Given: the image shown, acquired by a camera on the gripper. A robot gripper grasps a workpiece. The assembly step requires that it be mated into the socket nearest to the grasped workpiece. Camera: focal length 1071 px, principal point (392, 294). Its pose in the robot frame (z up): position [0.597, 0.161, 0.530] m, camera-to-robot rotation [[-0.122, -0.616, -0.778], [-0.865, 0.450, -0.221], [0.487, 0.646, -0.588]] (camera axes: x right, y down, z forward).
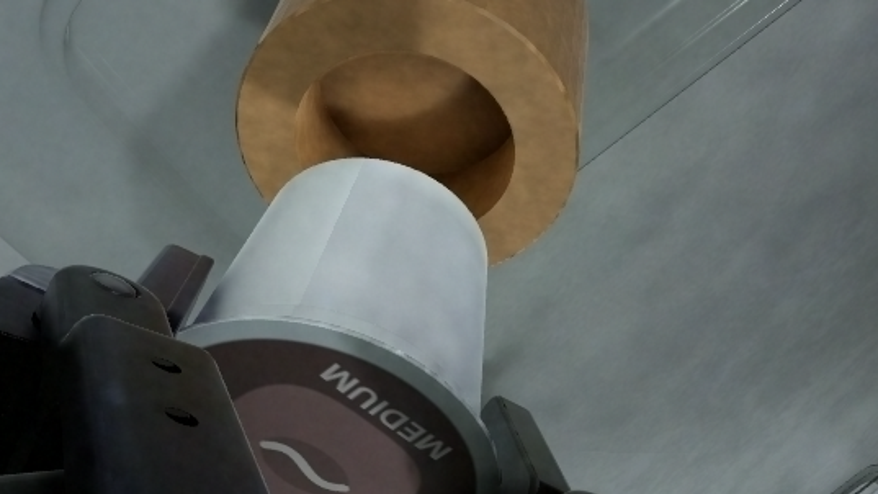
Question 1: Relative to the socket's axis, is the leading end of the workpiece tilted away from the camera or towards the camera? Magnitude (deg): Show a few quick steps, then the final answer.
If it were straight, the workpiece would be seen about 42° from end-on
It's seen about 42° from end-on
Its tail end leans 42 - 42 = 0°
=> 0 deg

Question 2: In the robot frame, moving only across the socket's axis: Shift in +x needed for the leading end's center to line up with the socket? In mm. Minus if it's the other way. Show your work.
Move right ≈ -0.2 mm, along [-0.31, -0.71, 0.63]
Move away from the camera ≈ 3.6 mm, along [-0.94, 0.34, -0.07]
x: -0.2 × -0.31 + 3.6 × -0.94 = -3.3 mm
=> -3.3

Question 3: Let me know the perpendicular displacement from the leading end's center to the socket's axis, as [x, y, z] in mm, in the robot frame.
[-3.3, 1.4, -0.4]

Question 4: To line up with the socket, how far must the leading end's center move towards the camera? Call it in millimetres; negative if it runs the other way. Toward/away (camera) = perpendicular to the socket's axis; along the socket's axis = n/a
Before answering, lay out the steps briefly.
Leading end at (375, 250), socket at (403, 149)
Gap along the axis ≈ 32.8 mm
Pushed straight in, it lands at (408, 134)
Its miss has a component of 15.9 px towards the camera
Scale that way ≈ 4.47 px/mm
Offset = 15.9 / 4.47 = 3.6 mm
=> -3.6

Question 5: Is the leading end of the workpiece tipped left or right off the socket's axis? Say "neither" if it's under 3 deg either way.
neither

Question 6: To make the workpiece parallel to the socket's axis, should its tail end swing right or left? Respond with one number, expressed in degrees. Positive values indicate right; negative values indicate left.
1

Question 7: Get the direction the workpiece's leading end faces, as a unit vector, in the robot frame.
[-0.18, -0.63, -0.76]

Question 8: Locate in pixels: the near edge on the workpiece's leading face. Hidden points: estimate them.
(400, 162)

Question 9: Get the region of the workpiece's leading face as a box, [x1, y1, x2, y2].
[266, 156, 488, 332]

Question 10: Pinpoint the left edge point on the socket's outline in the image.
(295, 118)

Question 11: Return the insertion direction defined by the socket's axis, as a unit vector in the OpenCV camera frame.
[0.17, -0.67, 0.72]

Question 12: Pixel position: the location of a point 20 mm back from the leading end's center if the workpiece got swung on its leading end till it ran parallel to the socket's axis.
(350, 338)
